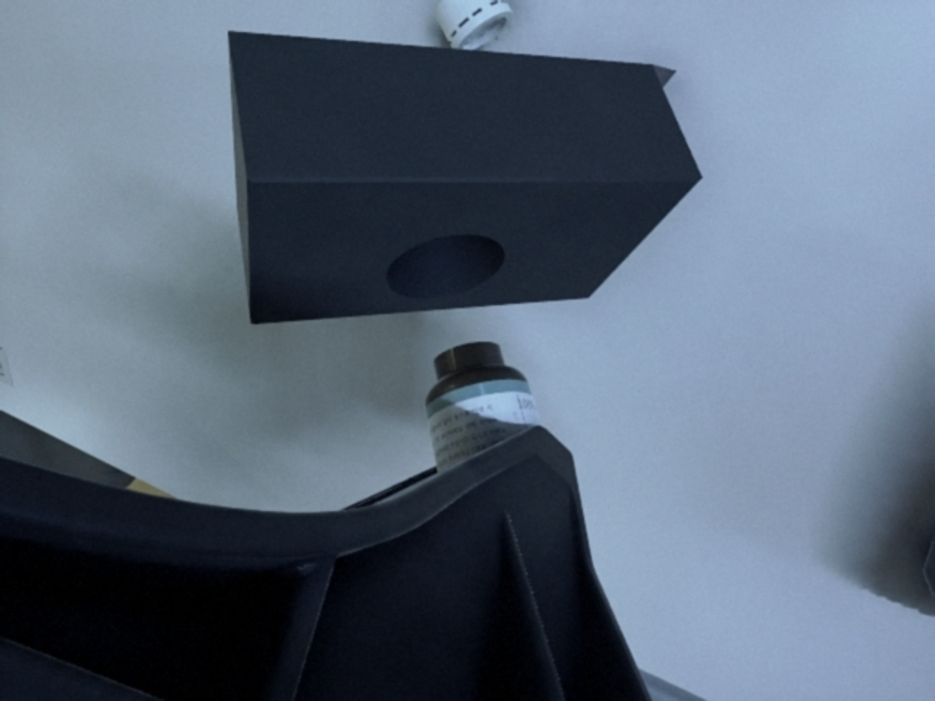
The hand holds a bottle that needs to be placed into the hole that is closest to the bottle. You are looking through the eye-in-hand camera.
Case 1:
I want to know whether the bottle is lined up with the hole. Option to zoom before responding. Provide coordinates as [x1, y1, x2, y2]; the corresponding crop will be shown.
[280, 170, 640, 530]
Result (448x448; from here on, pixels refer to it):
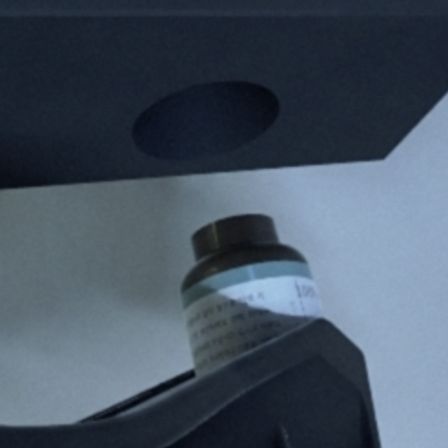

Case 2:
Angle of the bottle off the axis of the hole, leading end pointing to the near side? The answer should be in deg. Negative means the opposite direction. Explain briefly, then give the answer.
If it were straight, the bottle would be seen about 70° from end-on
It's seen about 69° from end-on
Its rear end leans 70 - 69 = 1° to the near side, so its leading end points to the far side
Answer: -1
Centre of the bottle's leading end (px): x=232, y=232
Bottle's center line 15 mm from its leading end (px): x=251, y=308
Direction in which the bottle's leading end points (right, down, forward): [-0.22, -0.91, 0.36]
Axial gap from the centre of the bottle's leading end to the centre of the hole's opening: 22.3 mm
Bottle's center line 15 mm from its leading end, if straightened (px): x=251, y=309
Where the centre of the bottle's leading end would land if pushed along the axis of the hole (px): x=206, y=128
